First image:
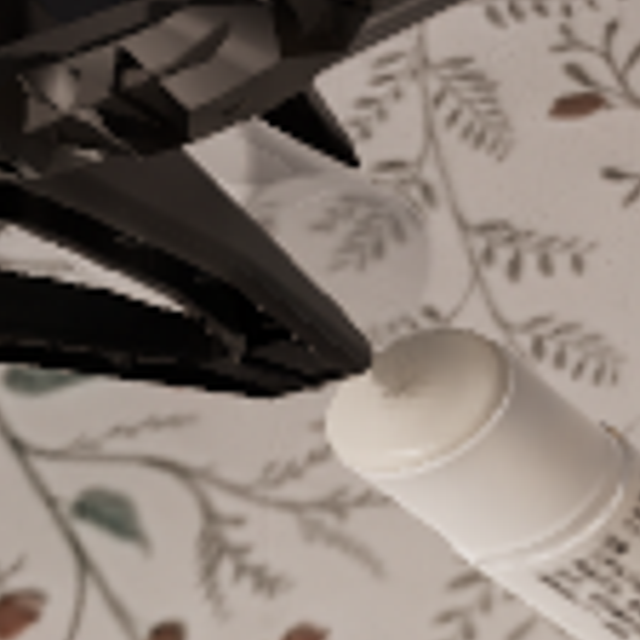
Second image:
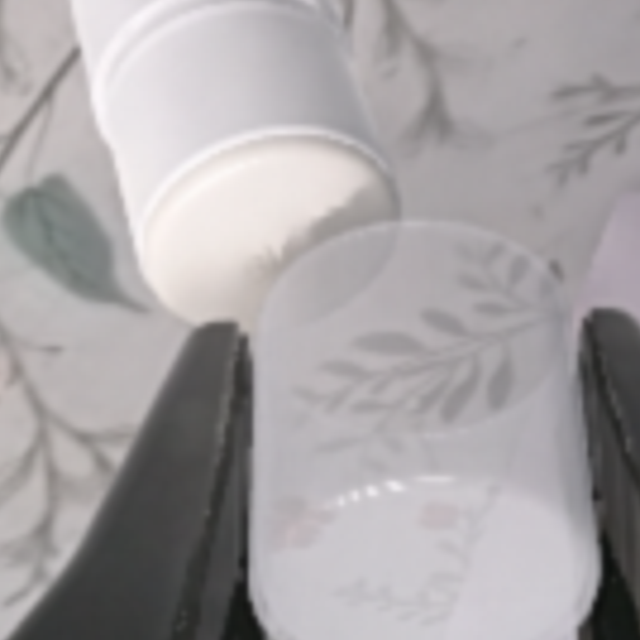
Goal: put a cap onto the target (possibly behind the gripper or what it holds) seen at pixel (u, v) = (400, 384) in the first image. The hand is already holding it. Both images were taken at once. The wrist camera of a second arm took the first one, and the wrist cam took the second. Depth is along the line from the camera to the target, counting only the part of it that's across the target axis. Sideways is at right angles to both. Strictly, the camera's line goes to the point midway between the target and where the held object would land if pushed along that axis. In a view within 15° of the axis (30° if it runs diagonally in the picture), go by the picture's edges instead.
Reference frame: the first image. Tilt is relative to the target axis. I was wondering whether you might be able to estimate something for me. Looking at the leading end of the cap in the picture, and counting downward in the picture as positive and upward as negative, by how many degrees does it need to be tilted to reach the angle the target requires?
+11°
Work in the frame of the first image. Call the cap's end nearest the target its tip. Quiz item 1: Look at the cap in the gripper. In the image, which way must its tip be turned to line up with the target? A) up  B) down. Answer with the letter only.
B
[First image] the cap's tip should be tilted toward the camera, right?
yes
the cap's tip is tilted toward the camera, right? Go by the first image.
no
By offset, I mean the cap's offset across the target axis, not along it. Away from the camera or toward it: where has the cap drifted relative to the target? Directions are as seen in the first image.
Away from it
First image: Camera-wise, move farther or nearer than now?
Nearer
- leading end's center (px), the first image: [336, 279]
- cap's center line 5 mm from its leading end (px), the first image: [301, 261]
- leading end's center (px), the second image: [415, 334]
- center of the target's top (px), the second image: [281, 262]
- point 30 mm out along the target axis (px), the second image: [370, 550]
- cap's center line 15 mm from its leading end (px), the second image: [421, 480]
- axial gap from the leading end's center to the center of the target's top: 11 mm
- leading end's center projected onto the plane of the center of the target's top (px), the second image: [380, 240]
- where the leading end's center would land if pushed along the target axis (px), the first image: [407, 334]
